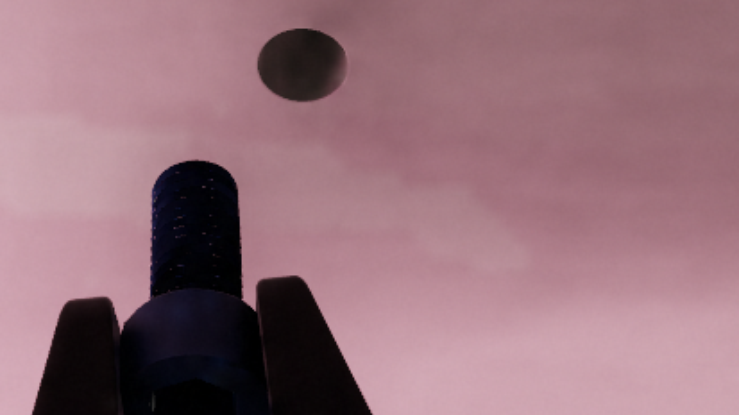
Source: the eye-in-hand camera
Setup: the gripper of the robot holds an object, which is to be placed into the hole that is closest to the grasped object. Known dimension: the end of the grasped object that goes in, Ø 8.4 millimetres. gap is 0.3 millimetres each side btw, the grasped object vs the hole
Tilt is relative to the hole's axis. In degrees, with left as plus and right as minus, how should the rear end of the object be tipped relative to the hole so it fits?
+4°
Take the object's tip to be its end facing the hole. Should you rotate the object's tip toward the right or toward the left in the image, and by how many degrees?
Toward the right, 4°
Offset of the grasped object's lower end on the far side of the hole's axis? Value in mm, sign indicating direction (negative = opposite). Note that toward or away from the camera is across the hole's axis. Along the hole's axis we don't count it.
+5
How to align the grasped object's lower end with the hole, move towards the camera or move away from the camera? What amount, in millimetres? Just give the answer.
5 mm towards
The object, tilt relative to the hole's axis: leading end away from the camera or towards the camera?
away
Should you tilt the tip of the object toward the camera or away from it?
toward
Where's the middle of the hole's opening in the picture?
[302, 66]
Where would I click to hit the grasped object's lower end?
[194, 190]
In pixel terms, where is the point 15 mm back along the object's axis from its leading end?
[195, 296]
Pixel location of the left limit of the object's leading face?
[151, 188]
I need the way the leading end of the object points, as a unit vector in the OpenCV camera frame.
[-0.04, -0.65, 0.76]
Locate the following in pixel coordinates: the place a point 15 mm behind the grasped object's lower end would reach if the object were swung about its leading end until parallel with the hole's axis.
[182, 302]
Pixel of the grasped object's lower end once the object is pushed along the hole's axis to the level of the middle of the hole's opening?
[205, 94]
